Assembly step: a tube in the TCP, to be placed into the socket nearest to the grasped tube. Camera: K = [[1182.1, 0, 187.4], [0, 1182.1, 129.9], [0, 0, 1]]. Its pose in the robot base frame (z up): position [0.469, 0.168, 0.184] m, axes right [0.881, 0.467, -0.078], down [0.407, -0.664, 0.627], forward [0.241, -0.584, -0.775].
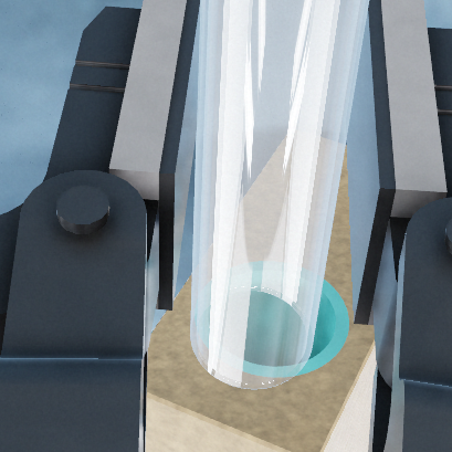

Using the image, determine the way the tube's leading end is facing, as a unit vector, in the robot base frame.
[0.44, -0.89, -0.13]
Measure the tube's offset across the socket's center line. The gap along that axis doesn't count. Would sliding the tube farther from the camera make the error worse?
No
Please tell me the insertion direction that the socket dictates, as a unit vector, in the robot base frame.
[0.45, -0.89, 0.00]
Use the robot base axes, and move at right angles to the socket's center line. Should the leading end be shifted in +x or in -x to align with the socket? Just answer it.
+x
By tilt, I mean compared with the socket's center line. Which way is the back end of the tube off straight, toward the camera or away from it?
Toward the camera, by 7°.
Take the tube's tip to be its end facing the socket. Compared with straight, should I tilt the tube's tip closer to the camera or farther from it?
Closer to the camera.
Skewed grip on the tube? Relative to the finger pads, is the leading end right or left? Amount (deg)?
0°
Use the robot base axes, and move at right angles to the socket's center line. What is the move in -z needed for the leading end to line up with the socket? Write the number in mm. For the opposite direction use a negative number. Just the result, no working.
+6.2
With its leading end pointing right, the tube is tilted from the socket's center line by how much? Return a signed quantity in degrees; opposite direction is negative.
-1
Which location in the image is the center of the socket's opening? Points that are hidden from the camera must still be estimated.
[271, 316]
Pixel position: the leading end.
[251, 336]
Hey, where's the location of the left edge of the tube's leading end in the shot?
[190, 330]
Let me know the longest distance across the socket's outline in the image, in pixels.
128 px
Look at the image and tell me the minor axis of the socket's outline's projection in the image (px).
95 px
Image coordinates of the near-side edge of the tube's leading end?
[246, 390]
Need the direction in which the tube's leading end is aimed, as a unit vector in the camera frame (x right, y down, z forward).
[-0.01, 0.69, 0.72]
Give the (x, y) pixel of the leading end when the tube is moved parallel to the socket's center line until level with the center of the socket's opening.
[250, 343]
